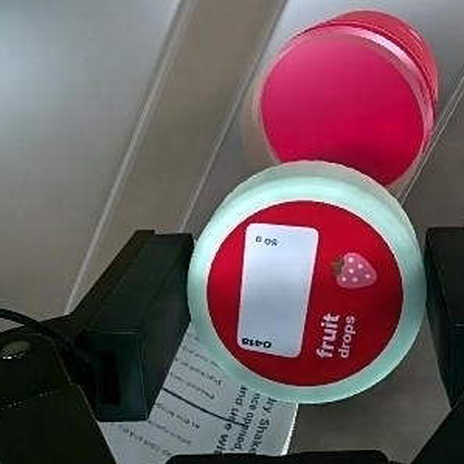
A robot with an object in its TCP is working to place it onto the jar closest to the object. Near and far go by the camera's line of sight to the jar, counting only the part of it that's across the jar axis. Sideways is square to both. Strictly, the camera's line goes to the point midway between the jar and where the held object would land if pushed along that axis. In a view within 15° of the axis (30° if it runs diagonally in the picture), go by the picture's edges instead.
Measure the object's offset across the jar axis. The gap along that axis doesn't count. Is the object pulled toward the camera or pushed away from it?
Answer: pushed

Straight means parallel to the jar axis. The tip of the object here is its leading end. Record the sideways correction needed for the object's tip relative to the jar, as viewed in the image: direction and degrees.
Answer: Right, 4.6°

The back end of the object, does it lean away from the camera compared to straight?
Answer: No
